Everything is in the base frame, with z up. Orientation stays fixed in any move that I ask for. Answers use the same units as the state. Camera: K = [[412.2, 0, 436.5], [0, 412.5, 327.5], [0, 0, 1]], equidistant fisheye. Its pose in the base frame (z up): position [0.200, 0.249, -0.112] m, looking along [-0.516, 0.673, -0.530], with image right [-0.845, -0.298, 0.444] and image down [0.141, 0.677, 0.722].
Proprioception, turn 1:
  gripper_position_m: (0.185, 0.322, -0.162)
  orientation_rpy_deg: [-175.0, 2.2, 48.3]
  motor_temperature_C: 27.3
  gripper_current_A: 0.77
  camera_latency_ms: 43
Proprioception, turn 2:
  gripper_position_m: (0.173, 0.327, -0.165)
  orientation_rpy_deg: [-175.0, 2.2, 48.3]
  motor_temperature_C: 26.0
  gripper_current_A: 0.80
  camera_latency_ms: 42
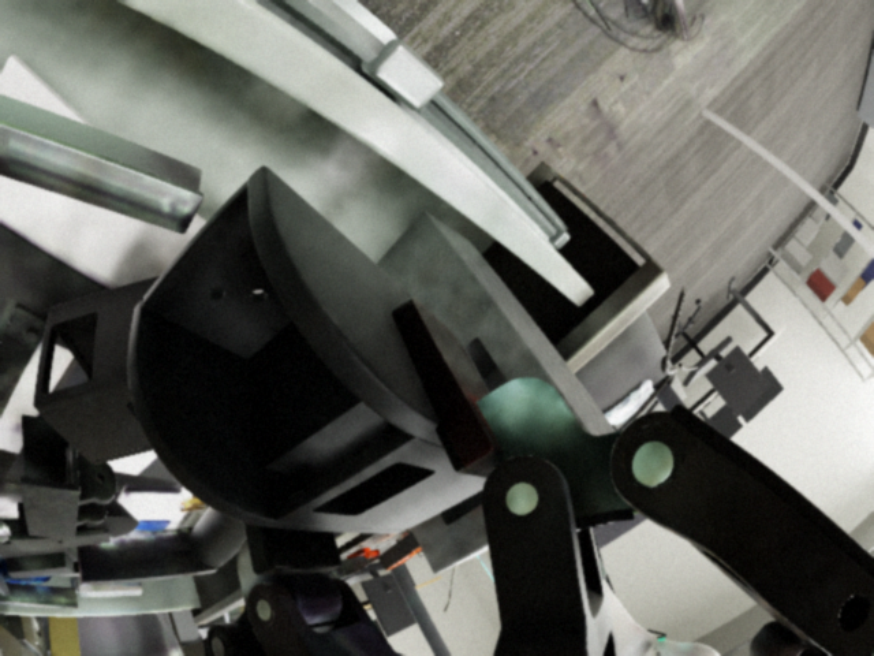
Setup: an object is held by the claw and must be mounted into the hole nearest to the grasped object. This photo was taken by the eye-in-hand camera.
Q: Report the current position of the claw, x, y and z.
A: (0.173, 0.327, -0.165)
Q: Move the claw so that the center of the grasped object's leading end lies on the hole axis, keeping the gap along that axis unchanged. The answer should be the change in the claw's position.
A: (0.000, 0.000, -0.001)
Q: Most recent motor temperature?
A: 26.0 C
